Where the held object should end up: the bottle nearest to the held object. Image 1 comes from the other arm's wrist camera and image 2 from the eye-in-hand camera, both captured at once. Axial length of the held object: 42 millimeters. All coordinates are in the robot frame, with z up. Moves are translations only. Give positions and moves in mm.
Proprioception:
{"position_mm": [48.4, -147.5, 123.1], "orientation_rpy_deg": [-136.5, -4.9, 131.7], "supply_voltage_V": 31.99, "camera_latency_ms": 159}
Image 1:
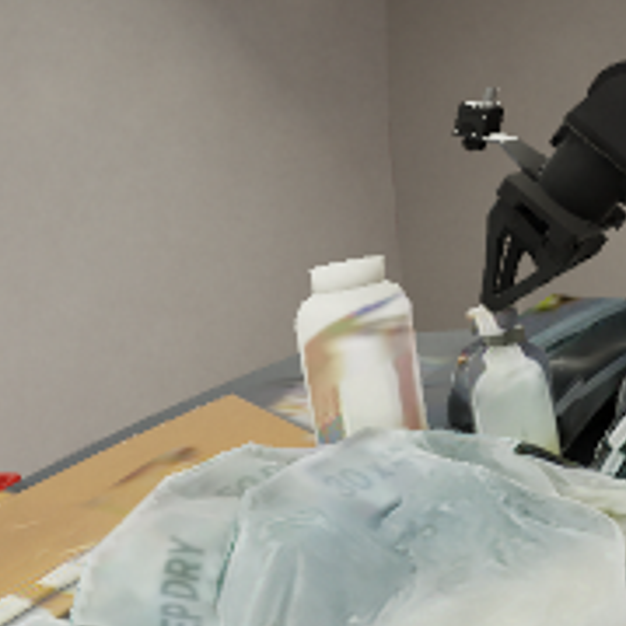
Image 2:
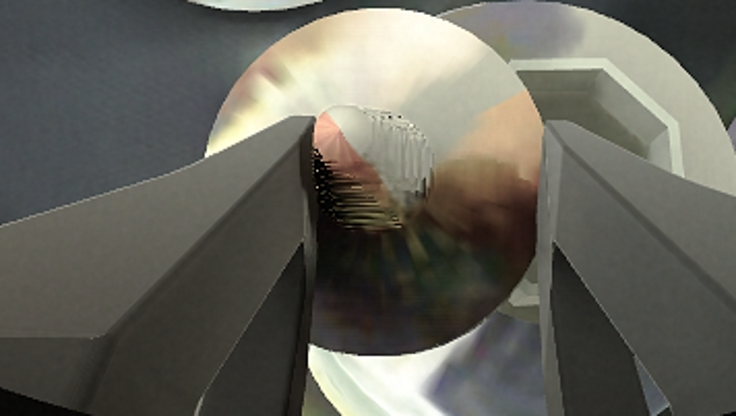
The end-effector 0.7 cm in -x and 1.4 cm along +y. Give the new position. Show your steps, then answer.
Now at [48.4, -147.5, 123.1]
Move by [-7.0, 14.0, 0.0]
x: 48.4 - 7.0 = 41.4
y: -147.5 + 14.0 = -133.5
z: 123.1 + 0.0 = 123.1
Answer: [41.4, -133.5, 123.1]
